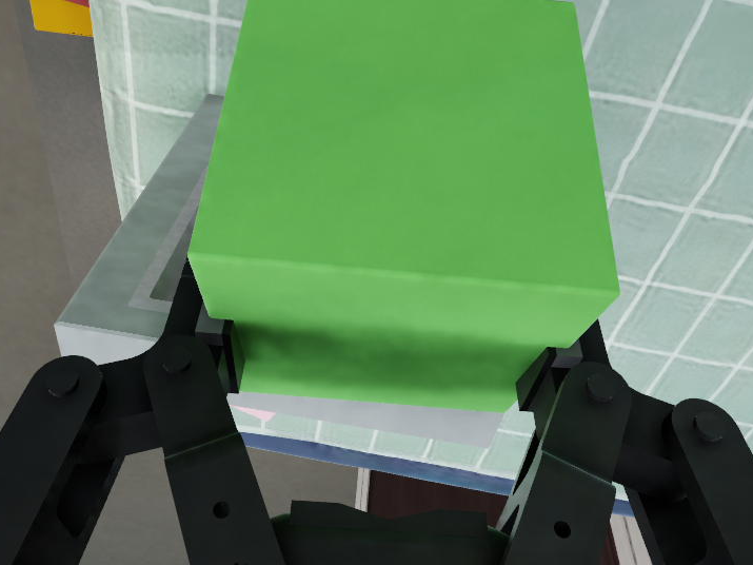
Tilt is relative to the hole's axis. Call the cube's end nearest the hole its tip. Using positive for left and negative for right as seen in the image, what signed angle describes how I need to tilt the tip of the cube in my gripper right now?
2°

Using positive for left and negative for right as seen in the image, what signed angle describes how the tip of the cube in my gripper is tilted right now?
-2°

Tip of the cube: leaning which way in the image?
Right

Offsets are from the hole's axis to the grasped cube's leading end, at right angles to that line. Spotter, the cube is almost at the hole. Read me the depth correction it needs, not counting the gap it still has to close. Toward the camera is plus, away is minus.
-33 mm

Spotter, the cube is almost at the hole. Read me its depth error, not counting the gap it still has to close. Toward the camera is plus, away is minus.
+33 mm

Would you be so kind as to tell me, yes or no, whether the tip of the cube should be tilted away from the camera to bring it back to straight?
No

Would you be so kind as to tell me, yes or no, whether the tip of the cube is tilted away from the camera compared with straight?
Yes

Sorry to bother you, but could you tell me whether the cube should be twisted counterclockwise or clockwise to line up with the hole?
Clockwise

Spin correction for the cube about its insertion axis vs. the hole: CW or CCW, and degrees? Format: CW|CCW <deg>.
CW 4

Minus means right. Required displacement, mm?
28 mm

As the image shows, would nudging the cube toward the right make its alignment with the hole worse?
Yes

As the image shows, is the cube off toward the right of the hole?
Yes
